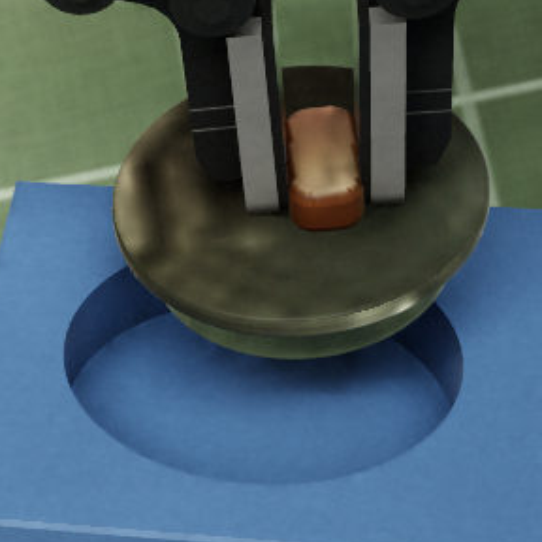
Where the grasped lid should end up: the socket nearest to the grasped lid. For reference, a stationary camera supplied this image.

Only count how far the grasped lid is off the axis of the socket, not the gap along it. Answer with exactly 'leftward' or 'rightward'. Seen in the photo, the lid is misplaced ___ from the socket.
rightward
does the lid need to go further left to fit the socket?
yes
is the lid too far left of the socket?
no
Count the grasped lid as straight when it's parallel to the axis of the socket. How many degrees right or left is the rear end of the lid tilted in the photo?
5° left.
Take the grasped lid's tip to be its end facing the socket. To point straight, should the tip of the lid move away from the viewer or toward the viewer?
toward
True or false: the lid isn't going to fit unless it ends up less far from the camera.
True
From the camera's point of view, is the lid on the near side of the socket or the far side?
The far side.
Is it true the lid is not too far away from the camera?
No
